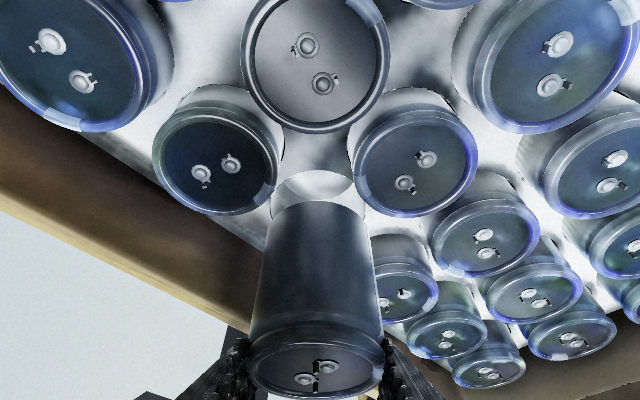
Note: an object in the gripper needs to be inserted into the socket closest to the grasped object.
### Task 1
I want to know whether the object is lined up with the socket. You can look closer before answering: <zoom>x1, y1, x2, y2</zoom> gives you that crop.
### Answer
<zoom>170, 110, 460, 400</zoom>
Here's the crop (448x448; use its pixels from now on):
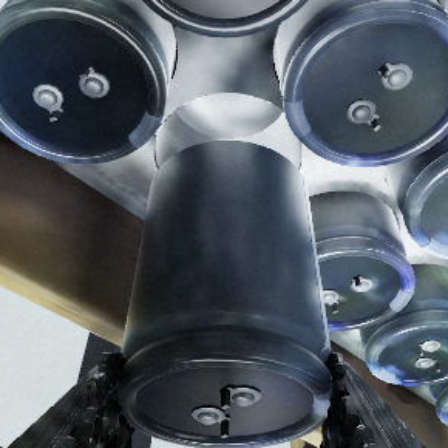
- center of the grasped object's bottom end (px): (228, 195)
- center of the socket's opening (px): (228, 156)
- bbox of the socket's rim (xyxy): [155, 94, 301, 208]
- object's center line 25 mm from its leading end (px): (227, 284)
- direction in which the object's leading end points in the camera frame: [0.01, -0.65, 0.76]
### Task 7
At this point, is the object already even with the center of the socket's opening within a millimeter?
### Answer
no
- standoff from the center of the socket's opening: 14.9 mm
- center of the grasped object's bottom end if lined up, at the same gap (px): (228, 194)
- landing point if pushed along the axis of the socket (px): (229, 157)
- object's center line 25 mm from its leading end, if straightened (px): (228, 279)
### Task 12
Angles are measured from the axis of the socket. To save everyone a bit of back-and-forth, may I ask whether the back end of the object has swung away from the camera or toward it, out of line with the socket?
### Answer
Away
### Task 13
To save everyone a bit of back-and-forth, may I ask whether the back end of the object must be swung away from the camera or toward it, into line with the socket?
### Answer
Toward
